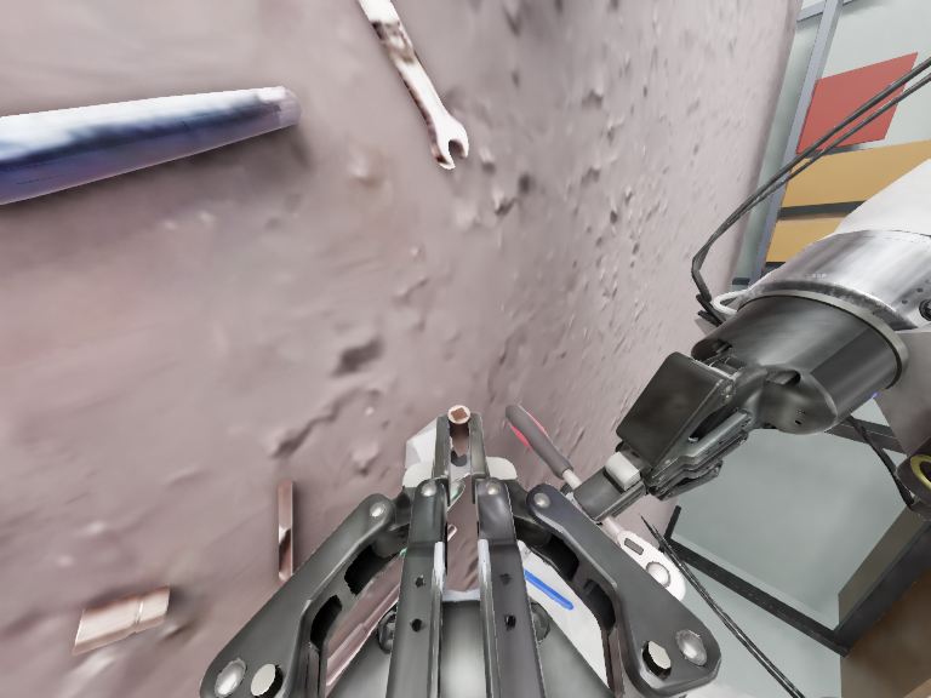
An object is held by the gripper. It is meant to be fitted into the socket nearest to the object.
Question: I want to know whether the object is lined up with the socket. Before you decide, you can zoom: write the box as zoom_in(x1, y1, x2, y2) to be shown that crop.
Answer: zoom_in(380, 350, 510, 480)
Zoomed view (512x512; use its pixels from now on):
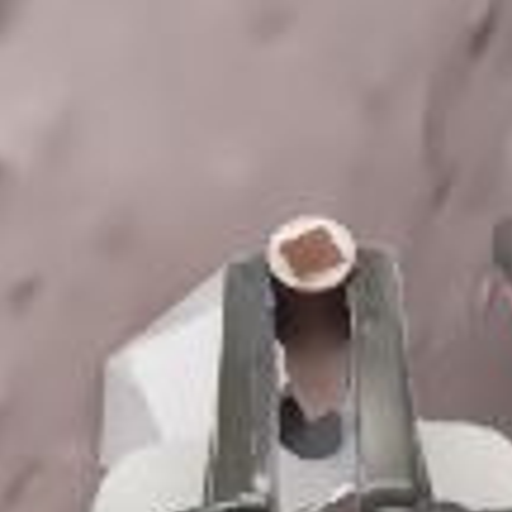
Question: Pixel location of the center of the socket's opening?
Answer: (313, 415)
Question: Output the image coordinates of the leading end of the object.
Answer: (318, 396)
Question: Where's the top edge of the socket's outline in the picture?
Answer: (314, 371)
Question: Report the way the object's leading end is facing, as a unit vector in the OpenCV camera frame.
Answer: [0.01, 0.76, 0.65]
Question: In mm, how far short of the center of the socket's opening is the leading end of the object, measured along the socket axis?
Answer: Hard to tell from nearly end-on: roughly 0 to 17 mm. A look from the side would settle it.
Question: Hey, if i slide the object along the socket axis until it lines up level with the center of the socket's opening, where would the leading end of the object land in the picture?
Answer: (311, 411)
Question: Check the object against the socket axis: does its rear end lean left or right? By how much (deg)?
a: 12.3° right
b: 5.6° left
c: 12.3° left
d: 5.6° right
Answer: b
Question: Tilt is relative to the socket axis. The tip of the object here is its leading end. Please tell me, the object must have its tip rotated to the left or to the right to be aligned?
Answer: To the left.
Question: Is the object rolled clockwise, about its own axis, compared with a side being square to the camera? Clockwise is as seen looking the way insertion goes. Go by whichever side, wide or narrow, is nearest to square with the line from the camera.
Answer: No
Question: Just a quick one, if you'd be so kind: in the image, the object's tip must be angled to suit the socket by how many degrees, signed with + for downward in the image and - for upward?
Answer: -21.7°
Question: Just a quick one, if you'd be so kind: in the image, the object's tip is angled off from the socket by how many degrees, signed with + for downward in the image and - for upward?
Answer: +21.7°
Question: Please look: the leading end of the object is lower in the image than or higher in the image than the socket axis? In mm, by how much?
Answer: Higher, 0.6 mm
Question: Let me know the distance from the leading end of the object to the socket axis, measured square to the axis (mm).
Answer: 0.8 mm
